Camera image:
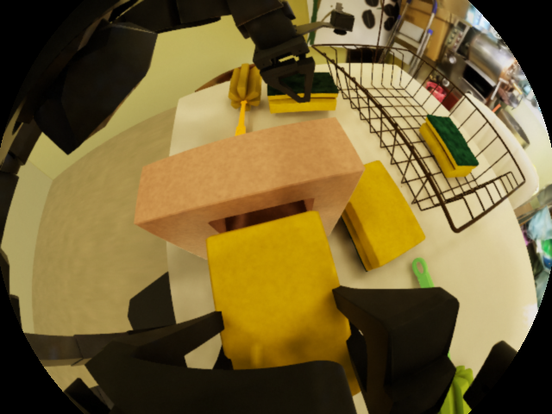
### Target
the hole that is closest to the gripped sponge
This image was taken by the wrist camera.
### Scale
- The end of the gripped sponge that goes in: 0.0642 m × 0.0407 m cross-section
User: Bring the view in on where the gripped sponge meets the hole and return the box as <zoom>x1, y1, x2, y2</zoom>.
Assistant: <zoom>140, 70, 430, 360</zoom>
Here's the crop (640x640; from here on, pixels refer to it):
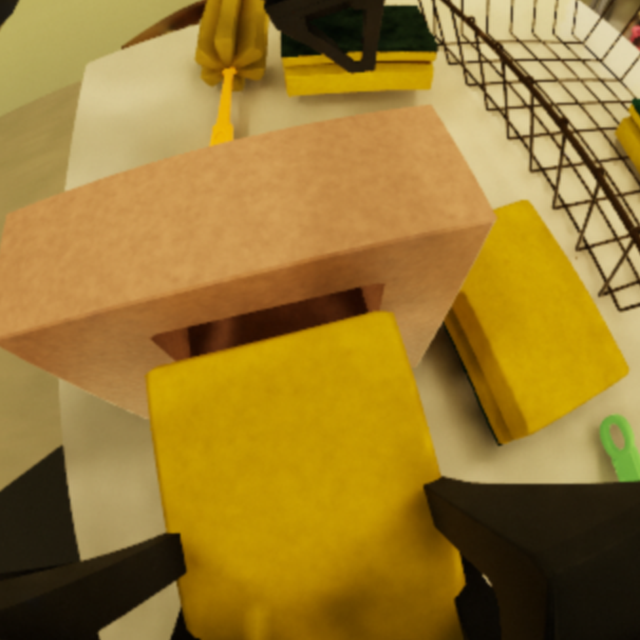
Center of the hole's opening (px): (275,337)
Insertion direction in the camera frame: [-0.21, -0.88, 0.43]
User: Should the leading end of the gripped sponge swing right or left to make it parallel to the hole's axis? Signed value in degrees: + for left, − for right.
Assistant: 0
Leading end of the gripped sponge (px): (278,358)
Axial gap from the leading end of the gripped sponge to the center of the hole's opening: 8.9 mm
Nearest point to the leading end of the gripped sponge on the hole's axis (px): (280,364)
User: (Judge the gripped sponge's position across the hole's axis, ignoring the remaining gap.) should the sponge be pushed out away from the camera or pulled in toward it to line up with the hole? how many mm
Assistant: pushed out away from the camera, 6.0 mm
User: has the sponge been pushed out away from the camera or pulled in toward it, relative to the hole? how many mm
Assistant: pulled in toward the camera, 6.0 mm
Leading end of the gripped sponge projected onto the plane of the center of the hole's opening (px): (272,329)
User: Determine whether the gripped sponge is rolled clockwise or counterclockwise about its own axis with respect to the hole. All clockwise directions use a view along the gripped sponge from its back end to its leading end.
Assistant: Counterclockwise
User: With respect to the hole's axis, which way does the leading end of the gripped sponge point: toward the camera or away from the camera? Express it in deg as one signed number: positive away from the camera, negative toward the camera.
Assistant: -1
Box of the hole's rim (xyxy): [147, 280, 385, 377]
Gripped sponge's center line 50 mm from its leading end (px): (316,537)
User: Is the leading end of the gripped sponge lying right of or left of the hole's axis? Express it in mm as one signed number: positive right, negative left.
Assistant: -0.4
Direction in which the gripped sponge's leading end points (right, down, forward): [-0.21, -0.89, 0.41]
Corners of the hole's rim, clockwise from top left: (147,336), (385,280), (374,336), (194,377)
